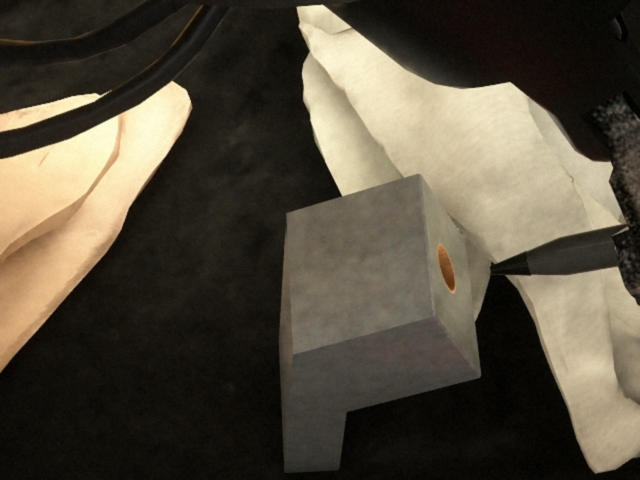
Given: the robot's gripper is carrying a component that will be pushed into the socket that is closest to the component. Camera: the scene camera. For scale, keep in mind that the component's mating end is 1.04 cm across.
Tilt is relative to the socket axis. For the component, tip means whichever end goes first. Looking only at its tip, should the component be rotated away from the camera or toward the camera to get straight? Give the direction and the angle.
Away from the camera, 6.7°

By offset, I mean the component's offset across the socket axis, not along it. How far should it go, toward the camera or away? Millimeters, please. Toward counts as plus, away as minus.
+5.7 mm

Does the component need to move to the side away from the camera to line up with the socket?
No

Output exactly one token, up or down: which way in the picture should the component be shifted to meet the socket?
up

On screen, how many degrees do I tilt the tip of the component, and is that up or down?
4.5°, down
